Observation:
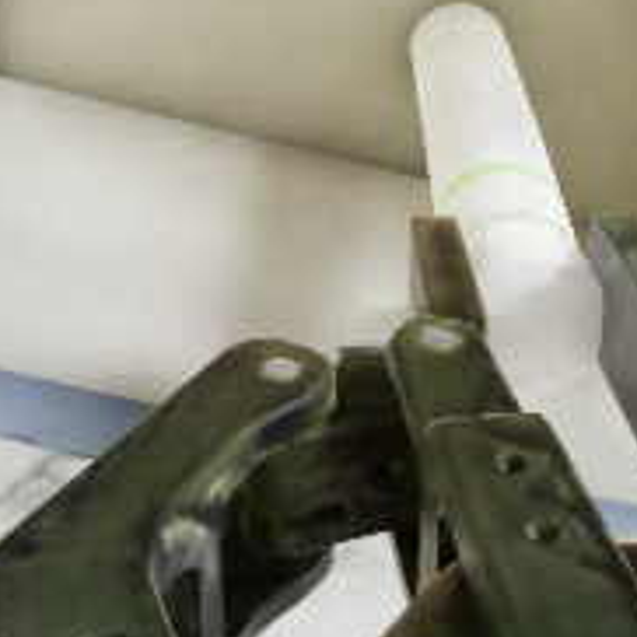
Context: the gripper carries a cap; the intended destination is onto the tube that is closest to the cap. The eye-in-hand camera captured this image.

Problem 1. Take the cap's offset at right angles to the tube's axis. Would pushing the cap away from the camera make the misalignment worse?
No

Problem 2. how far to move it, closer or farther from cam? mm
farther, 2.8 mm

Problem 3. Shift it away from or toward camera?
Away

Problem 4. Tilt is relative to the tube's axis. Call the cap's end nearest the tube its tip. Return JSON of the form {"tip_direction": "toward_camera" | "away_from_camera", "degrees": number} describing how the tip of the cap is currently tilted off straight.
{"tip_direction": "away_from_camera", "degrees": 13}

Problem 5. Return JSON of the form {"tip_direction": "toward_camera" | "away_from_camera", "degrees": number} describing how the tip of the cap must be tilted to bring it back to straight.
{"tip_direction": "toward_camera", "degrees": 13}
